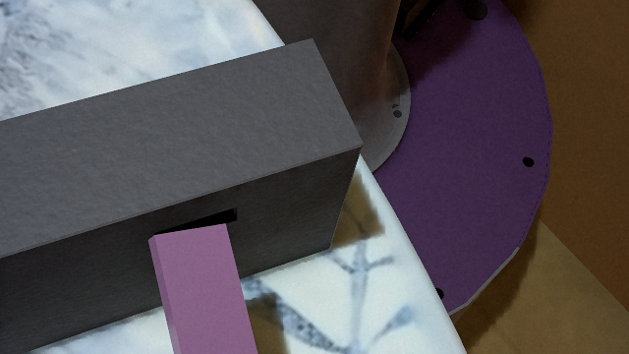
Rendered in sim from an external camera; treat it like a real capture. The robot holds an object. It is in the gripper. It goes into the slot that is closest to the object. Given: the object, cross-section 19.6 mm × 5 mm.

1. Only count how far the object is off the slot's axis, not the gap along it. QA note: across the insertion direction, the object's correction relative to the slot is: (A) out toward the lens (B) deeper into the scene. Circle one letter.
B

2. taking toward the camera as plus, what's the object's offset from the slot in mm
+14.6 mm

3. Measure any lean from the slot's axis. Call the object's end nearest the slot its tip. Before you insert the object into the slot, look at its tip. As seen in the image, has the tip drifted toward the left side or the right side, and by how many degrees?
The right side, 6.3 degrees

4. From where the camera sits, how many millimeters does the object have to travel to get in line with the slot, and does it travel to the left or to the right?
2.7 mm, to the right

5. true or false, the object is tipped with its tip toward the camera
true

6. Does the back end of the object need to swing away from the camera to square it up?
No
